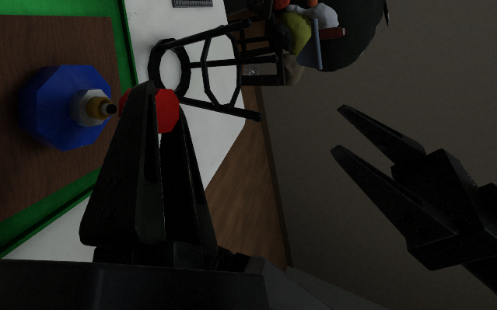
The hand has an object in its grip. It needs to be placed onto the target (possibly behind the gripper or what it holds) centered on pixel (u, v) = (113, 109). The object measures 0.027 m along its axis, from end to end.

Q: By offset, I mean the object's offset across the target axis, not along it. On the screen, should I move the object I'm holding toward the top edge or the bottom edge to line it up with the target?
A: bottom
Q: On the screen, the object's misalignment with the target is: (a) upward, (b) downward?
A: (a) upward
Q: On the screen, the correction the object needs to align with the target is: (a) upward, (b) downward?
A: (b) downward
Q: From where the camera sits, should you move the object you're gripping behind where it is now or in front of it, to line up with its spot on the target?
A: In front
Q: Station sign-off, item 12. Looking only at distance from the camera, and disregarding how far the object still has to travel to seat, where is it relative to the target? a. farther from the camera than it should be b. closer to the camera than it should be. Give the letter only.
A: a
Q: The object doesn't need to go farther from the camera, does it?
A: No, it doesn't.
